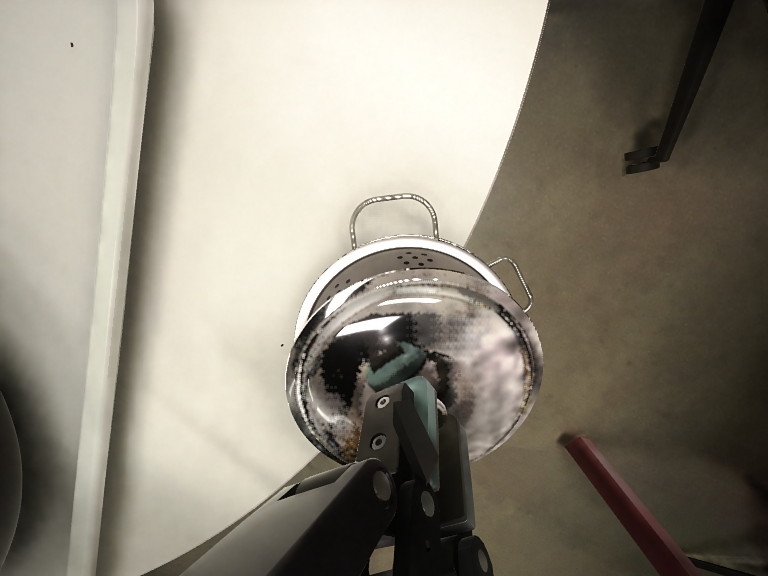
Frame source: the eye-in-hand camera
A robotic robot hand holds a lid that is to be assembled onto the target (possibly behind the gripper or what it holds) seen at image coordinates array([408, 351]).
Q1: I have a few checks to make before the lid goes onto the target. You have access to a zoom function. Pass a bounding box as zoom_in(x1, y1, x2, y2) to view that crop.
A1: zoom_in(200, 146, 630, 576)
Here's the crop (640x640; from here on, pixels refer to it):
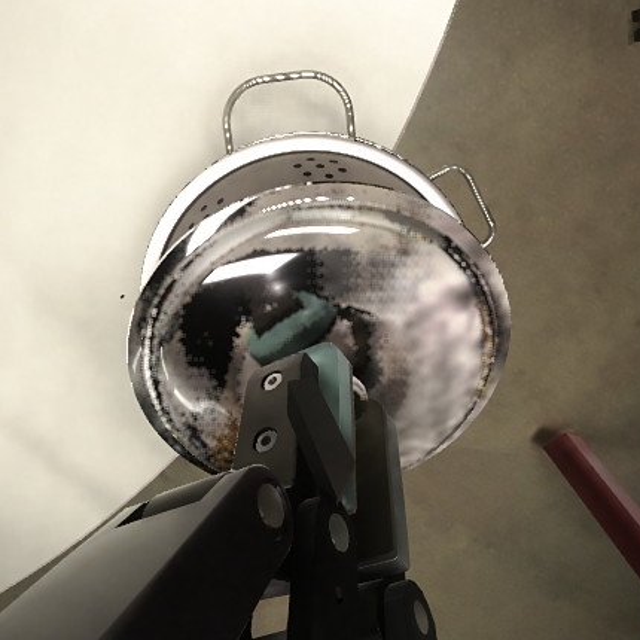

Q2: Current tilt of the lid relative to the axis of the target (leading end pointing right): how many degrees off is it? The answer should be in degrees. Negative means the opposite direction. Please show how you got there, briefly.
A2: Leading end at (321, 356)
10 mm back along its center line: (326, 383)
If it were straight, that would be at (323, 375)
The difference has a component of 2.4 px right
At about 4.19 px/mm, that's 2.4 / 4.19 = 0.6 mm
Its tail end leans asin(0.6 / 10) = 3° that way, so its leading end points left
Answer: -3

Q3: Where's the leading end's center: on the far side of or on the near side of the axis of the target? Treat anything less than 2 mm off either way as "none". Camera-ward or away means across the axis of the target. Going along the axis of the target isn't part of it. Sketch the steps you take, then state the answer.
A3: Leading end at (321, 356), target at (309, 306)
Gap along the axis ≈ 23.6 mm
Pushed straight on, it lands at (316, 320)
Its miss has a component of 14.8 px to the far side
Scale that way ≈ 3.2 px/mm
Offset = 14.8 / 3.2 = 4.6 mm
Answer: far side

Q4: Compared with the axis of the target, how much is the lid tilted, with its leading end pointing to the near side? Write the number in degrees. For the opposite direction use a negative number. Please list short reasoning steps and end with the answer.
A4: If it were straight, the lid would be seen about 26° from end-on
It's seen about 40° from end-on
Its tail end leans 40 - 26 = 14° to the far side, so its leading end points to the near side
Answer: 14
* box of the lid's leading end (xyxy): [127, 179, 509, 491]
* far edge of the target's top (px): (326, 458)
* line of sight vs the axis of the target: 22 degrees
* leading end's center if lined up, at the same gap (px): (313, 340)
